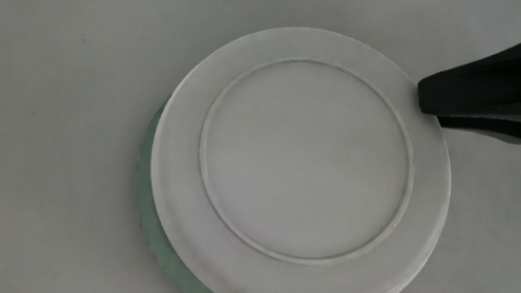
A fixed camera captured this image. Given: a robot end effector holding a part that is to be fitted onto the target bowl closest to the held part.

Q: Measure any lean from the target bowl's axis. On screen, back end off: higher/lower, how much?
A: Higher, 6°
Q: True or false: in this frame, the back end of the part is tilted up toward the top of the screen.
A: True
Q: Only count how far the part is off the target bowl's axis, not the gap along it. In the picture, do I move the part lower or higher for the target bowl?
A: Move it lower in the picture.
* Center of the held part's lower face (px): (298, 160)
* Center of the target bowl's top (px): (267, 179)
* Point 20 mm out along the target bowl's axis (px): (272, 176)
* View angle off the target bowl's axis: 10°
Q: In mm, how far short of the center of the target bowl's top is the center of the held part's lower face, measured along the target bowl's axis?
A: Can't tell exactly when looking along the axis: roughly 28 to 57 mm. A look from the side would help.
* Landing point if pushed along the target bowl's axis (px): (288, 166)
